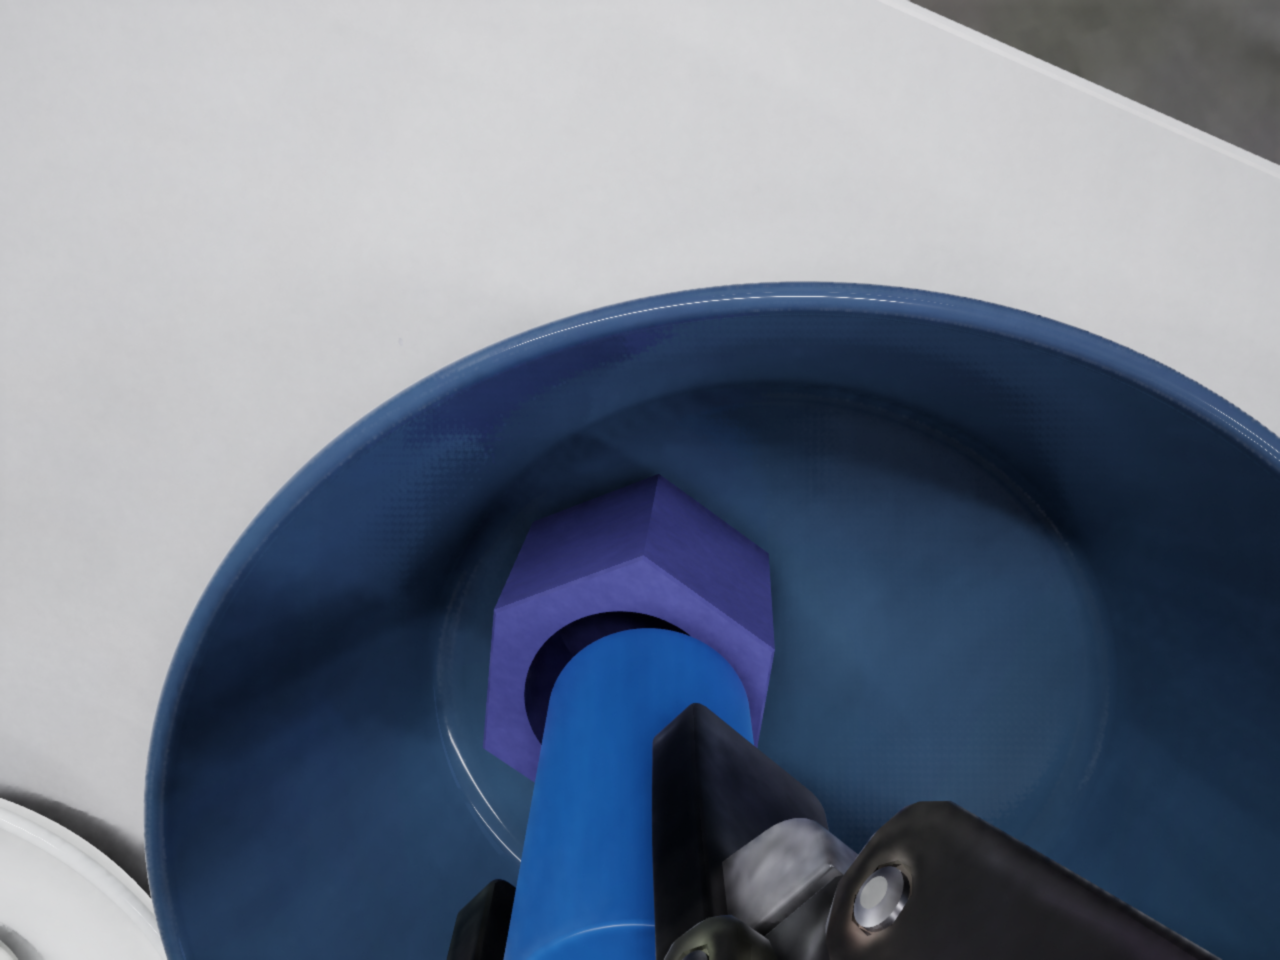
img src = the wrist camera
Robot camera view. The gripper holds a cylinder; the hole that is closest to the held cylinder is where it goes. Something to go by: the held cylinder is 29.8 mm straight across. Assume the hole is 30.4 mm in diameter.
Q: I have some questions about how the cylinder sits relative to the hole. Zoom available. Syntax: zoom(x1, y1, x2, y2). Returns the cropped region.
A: zoom(430, 470, 920, 960)
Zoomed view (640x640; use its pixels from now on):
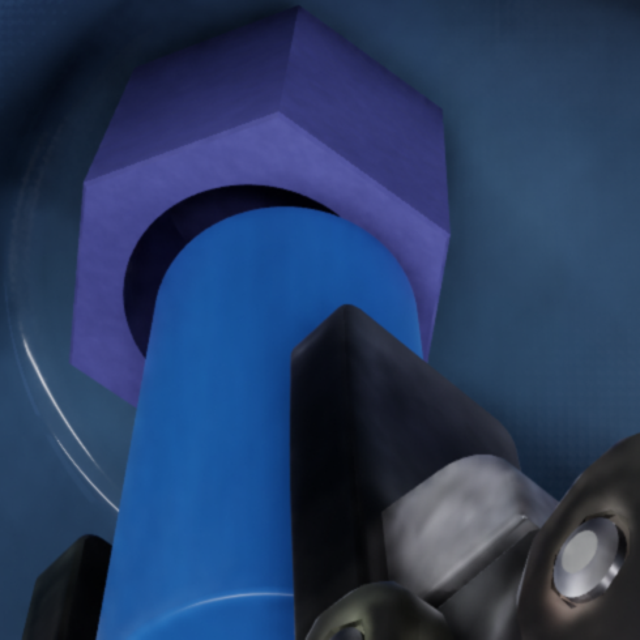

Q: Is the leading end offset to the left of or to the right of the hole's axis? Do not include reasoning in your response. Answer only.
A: right

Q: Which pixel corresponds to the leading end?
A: (285, 321)

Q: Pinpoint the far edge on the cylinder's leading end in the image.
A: (268, 429)

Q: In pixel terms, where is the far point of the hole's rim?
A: (237, 413)

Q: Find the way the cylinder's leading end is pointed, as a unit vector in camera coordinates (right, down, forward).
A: [0.02, -0.35, 0.94]

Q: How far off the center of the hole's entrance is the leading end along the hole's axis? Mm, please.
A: 3 mm

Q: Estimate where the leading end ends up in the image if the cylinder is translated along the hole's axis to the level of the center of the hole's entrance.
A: (287, 308)

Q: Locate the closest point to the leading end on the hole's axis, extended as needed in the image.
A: (251, 315)

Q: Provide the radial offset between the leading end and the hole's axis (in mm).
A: 4
